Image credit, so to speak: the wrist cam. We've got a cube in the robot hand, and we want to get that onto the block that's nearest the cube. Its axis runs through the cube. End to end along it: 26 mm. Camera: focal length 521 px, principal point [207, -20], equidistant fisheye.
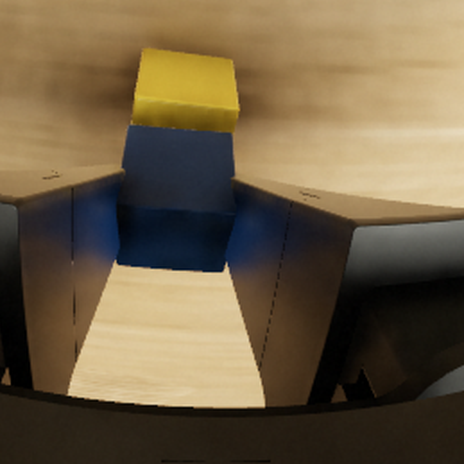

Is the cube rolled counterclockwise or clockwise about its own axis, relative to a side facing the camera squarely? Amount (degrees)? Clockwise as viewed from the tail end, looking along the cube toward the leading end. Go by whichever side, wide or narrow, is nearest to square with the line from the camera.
2 degrees clockwise
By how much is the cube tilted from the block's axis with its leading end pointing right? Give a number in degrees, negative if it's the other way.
+1
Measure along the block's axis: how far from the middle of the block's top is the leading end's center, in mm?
8 mm
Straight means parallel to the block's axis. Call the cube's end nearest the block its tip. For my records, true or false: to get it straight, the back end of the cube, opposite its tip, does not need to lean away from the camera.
True
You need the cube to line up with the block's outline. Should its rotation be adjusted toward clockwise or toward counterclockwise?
It should be adjusted toward clockwise.
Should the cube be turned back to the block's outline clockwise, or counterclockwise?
clockwise
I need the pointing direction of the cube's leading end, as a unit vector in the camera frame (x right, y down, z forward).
[-0.01, -0.43, 0.90]
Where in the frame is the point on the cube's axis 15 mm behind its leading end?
[174, 206]
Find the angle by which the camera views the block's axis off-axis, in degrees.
39
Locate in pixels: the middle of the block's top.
[180, 144]
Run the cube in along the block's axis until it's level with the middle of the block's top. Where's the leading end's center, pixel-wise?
[177, 143]
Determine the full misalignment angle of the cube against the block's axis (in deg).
4
